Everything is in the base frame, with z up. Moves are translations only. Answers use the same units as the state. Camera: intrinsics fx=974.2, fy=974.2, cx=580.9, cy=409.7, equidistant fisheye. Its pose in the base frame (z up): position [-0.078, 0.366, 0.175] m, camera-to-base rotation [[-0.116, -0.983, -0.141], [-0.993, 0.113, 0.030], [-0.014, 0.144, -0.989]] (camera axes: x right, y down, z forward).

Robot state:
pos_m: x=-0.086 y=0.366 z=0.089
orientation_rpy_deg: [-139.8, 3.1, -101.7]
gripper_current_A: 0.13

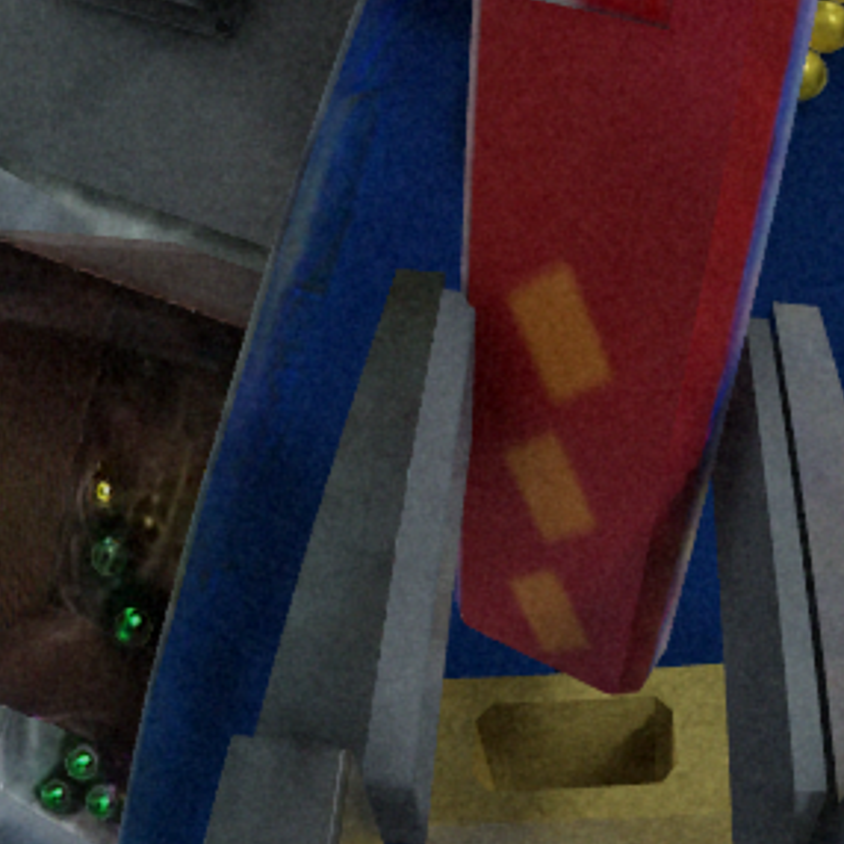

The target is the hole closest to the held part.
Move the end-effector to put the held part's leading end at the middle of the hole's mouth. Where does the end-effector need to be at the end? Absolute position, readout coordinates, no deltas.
x=-0.106 y=0.367 z=0.076

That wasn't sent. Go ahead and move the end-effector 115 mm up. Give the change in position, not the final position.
x=0.000 y=0.000 z=0.115

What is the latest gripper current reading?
0.13 A
